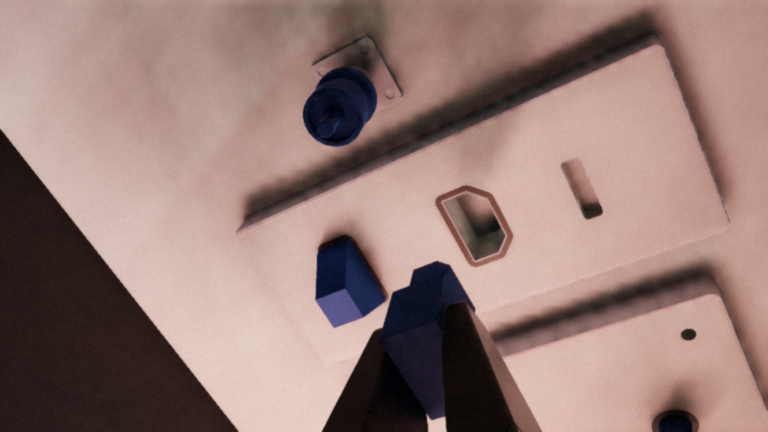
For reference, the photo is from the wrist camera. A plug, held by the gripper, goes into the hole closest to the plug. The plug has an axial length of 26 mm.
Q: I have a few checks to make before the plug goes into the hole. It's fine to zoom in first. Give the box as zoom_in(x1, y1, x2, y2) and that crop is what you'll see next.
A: zoom_in(280, 102, 610, 432)
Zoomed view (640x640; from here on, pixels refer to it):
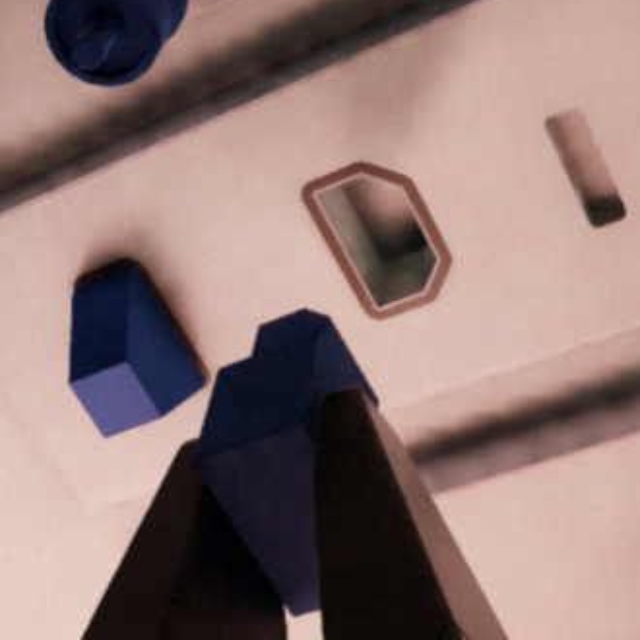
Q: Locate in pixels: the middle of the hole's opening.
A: (382, 238)
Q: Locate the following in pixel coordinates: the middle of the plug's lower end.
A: (323, 370)
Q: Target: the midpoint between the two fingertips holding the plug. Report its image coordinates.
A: (289, 442)
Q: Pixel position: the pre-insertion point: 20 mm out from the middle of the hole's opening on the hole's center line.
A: (374, 320)
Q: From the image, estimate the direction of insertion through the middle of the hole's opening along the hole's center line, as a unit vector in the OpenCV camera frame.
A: [0.17, -0.46, 0.87]
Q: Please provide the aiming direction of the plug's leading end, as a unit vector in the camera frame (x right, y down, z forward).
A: [0.18, -0.48, 0.86]
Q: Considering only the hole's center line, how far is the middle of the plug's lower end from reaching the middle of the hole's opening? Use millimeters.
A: 27 mm
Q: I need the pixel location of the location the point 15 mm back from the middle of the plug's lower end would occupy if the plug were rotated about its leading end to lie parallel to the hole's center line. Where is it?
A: (310, 451)
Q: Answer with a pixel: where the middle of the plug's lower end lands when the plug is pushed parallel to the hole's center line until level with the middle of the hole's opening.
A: (341, 253)
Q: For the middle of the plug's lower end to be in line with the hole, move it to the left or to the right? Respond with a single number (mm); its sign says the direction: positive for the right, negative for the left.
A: 5
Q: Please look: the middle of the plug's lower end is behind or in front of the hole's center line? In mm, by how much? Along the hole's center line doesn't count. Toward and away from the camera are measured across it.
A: 3 mm behind
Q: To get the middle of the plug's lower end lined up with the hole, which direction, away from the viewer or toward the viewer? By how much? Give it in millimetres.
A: 3 mm toward
